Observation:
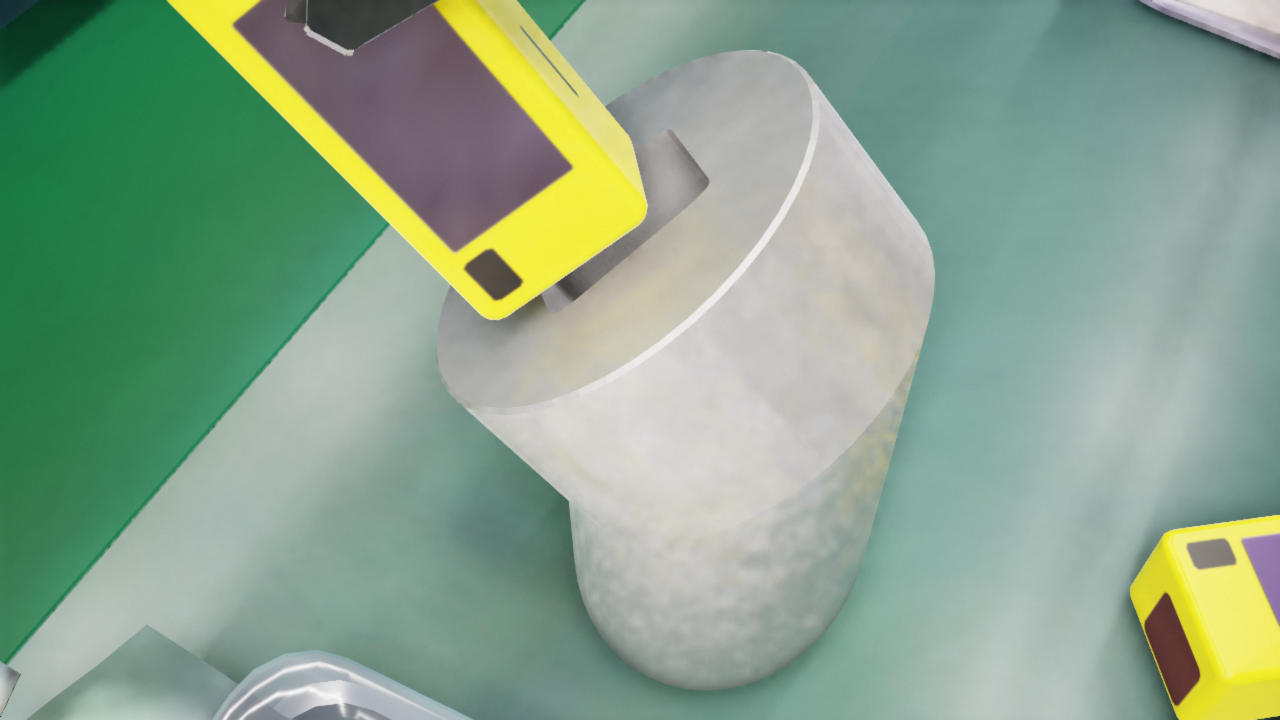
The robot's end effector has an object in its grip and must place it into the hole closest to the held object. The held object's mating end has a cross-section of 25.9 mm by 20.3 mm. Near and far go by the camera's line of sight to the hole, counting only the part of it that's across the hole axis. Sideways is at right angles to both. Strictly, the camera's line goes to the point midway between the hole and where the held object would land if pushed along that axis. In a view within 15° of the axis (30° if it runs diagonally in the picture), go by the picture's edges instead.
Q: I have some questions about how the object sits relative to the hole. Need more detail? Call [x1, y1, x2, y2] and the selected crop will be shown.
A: [60, 0, 670, 610]
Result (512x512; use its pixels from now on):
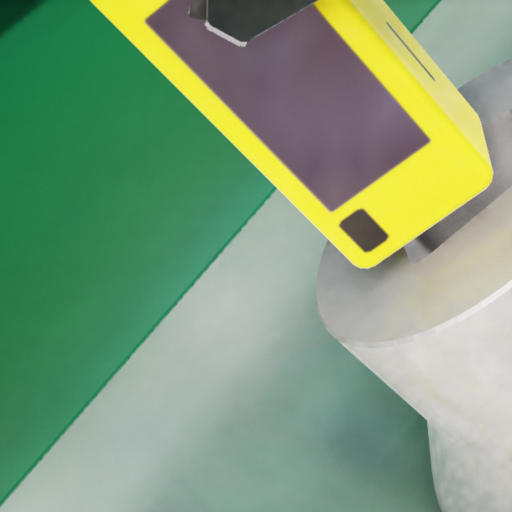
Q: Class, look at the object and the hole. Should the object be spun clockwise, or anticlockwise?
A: anticlockwise
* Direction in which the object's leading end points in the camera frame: [0.58, 0.63, 0.52]
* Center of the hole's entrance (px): [463, 184]
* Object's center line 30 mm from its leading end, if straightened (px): [294, 59]
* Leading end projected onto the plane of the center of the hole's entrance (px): [442, 215]
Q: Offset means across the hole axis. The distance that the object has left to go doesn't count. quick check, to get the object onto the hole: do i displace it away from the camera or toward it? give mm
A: away from the camera, 2.8 mm
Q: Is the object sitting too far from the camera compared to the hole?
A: No
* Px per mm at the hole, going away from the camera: 2.9
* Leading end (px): [426, 198]
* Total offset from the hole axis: 6.5 mm
